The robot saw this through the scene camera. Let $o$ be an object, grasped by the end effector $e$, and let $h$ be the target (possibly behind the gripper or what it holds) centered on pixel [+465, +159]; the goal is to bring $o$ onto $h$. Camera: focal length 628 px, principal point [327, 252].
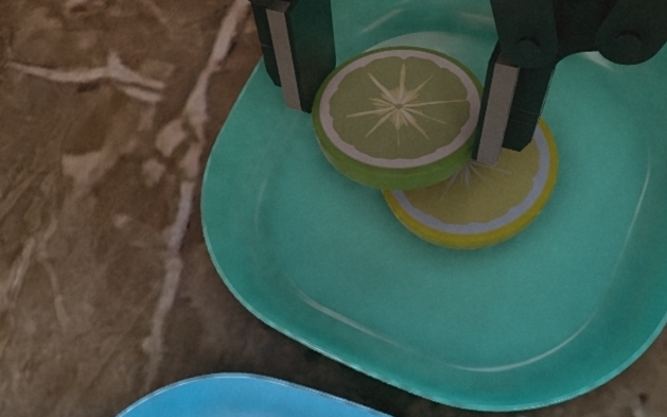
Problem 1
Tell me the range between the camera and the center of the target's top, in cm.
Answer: 19.0 cm
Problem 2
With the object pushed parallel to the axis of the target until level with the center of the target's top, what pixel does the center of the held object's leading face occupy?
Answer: [400, 134]
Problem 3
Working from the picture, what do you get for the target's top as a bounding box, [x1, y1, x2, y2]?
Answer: [377, 84, 558, 242]
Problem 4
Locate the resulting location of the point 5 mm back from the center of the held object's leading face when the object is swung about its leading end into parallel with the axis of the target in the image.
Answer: [397, 116]
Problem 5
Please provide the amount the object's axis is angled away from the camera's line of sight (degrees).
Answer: 42°
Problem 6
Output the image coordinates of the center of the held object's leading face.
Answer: [398, 125]
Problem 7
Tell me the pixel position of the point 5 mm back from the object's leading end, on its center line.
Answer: [398, 113]
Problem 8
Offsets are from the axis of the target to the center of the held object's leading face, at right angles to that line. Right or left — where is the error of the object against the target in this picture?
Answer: Left
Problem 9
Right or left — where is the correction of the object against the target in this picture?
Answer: Right
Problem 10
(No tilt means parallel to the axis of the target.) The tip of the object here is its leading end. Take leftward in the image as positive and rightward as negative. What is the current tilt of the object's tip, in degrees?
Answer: 6°
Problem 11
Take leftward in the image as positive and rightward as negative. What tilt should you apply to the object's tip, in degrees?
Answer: -6°
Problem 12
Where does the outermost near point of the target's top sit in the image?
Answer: [474, 242]
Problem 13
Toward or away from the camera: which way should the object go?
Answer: Toward the camera
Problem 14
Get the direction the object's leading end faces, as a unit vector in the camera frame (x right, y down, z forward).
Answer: [0.10, 0.52, 0.85]
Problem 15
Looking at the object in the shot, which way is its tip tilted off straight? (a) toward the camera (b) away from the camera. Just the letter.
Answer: a
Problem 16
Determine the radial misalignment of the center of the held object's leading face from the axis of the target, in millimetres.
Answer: 21 mm
